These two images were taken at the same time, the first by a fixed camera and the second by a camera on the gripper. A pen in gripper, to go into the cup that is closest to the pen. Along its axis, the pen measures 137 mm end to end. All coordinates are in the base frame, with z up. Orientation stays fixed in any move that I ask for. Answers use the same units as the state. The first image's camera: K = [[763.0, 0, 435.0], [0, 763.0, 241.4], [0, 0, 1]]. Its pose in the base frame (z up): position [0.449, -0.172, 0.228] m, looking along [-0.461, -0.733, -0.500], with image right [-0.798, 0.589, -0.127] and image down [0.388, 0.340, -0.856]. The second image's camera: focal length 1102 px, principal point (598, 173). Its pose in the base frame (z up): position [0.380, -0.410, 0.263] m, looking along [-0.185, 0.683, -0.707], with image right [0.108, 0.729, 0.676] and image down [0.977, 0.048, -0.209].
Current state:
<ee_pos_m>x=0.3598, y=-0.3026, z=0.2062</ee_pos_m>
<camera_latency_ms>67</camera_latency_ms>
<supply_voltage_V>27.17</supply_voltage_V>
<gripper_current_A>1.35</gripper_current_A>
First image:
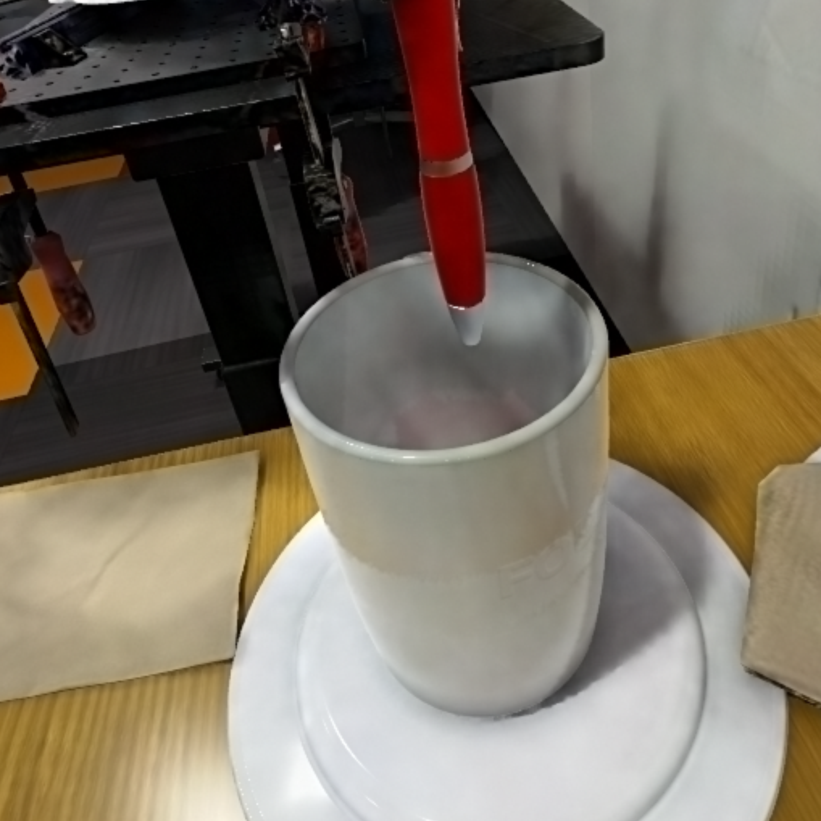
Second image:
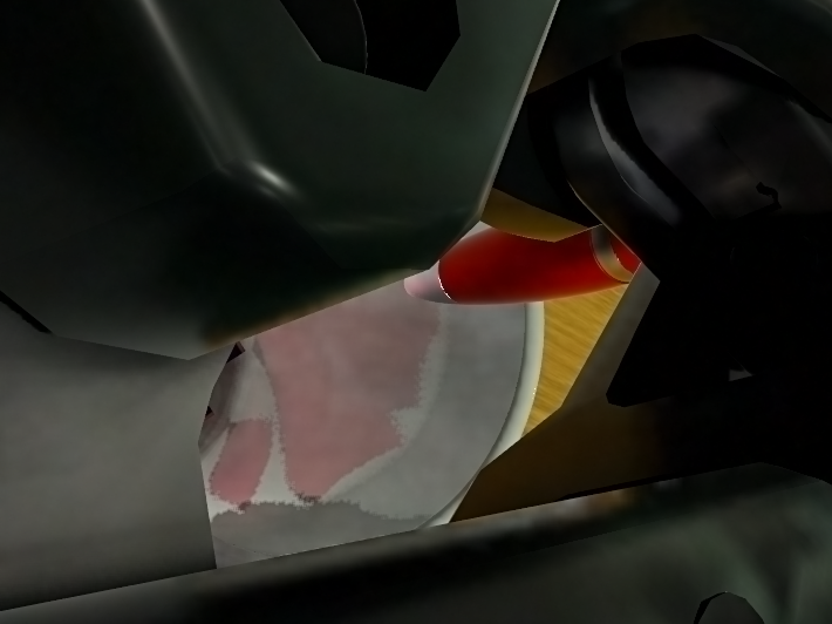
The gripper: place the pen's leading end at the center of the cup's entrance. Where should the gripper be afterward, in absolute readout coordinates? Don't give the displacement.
x=0.3616, y=-0.3145, z=0.2024
